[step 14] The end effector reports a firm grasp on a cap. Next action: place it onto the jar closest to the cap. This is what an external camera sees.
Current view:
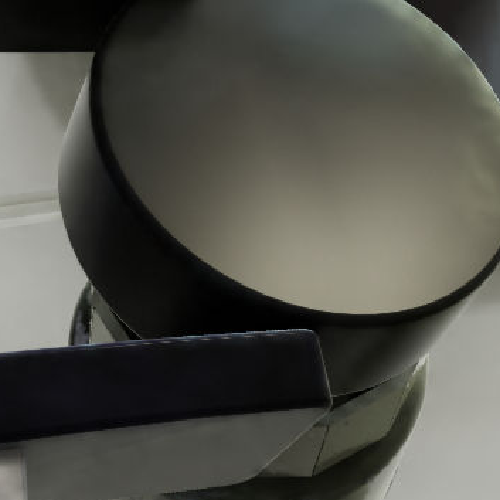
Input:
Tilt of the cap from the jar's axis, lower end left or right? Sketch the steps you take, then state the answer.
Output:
Lower end at (271, 207)
10 mm back along its center line: (303, 148)
If it were straight, that would be at (285, 145)
The difference has a component of 18.8 px right
At about 10.4 px/mm, that's 18.8 / 10.4 = 1.8 mm
Its back end leans asin(1.8 / 10) = 10° that way, so its lower end points left
=> Left
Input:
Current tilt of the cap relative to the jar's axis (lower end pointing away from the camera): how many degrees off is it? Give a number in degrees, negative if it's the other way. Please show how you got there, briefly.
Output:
Lower end at (271, 207)
10 mm back along its center line: (303, 148)
If it were straight, that would be at (285, 145)
The difference has a component of 2.7 px farther from the camera
At about 7.96 px/mm, that's 2.7 / 7.96 = 0.3 mm
Its back end leans asin(0.3 / 10) = 2° that way, so its lower end points closer to the camera
=> -2
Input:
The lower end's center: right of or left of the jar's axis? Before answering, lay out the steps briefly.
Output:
Lower end at (271, 207), jar at (270, 274)
Gap along the axis ≈ 13.0 mm
Pushed straight on, it lands at (254, 278)
Its miss has a component of 14.4 px left
Scale that way ≈ 9.27 px/mm
Offset = 14.4 / 9.27 = 1.6 mm
=> Left
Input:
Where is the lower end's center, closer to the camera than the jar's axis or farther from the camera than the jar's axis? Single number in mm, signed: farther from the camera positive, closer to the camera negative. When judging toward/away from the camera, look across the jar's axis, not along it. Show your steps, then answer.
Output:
Lower end at (271, 207), jar at (270, 274)
Gap along the axis ≈ 13.0 mm
Pushed straight on, it lands at (254, 278)
Its miss has a component of 8.1 px closer to the camera
Scale that way ≈ 7.63 px/mm
Offset = 8.1 / 7.63 = 1.1 mm
=> -1.1
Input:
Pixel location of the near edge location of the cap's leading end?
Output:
(229, 390)
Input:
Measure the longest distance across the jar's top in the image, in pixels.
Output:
352 px
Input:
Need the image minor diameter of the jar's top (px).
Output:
288 px
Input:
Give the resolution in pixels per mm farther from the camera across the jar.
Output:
7.6
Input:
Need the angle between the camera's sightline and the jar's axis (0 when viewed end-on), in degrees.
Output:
35°
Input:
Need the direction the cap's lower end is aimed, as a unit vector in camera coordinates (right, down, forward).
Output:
[-0.39, 0.59, 0.71]
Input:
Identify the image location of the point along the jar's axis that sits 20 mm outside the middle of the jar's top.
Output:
(298, 160)
